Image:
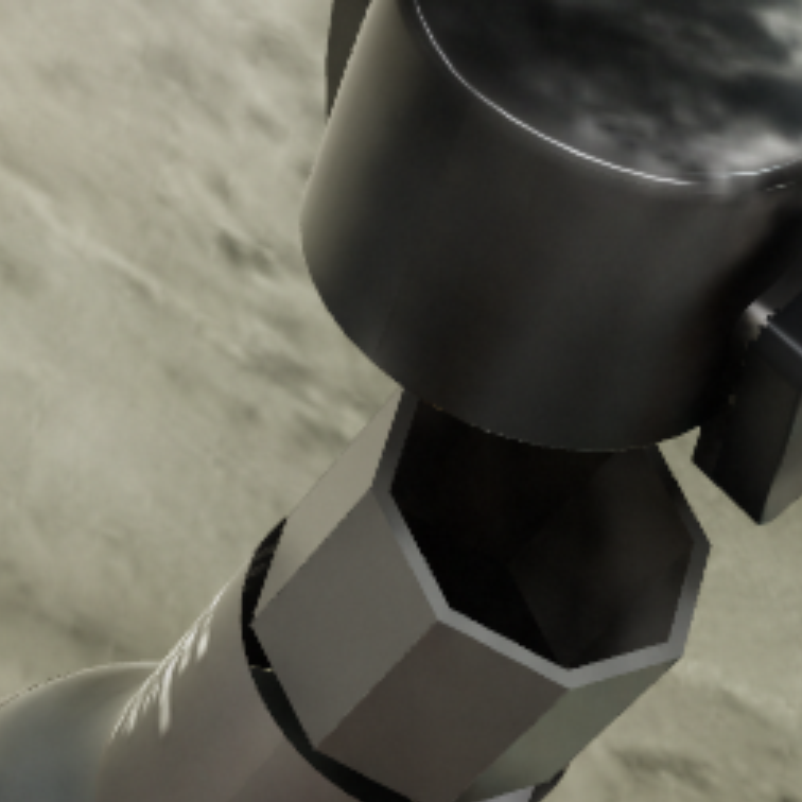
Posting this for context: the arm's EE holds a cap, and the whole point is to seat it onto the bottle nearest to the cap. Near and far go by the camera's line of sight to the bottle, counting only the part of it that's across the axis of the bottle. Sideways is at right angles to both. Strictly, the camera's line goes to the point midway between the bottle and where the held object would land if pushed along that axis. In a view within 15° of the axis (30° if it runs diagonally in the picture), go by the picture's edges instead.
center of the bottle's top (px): (544, 516)
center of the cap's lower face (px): (528, 276)
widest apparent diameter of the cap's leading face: 478 px
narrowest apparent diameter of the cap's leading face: 316 px
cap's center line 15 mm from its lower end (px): (597, 115)
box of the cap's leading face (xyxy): [298, 108, 754, 455]
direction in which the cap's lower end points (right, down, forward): [-0.30, 0.62, 0.73]
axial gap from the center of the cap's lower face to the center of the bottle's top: 19.1 mm
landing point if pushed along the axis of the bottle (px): (404, 419)
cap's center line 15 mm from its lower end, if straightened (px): (636, 153)
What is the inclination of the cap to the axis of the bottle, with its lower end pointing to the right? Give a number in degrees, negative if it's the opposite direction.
14
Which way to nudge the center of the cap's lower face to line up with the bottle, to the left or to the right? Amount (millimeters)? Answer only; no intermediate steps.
right, 12.3 mm
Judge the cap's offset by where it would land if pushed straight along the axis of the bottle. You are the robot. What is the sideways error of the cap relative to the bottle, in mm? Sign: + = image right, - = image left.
-12.3 mm
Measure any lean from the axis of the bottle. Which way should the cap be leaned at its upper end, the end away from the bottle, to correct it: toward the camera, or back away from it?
Toward the camera
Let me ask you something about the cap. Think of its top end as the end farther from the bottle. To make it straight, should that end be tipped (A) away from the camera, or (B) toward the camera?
B
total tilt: 14°
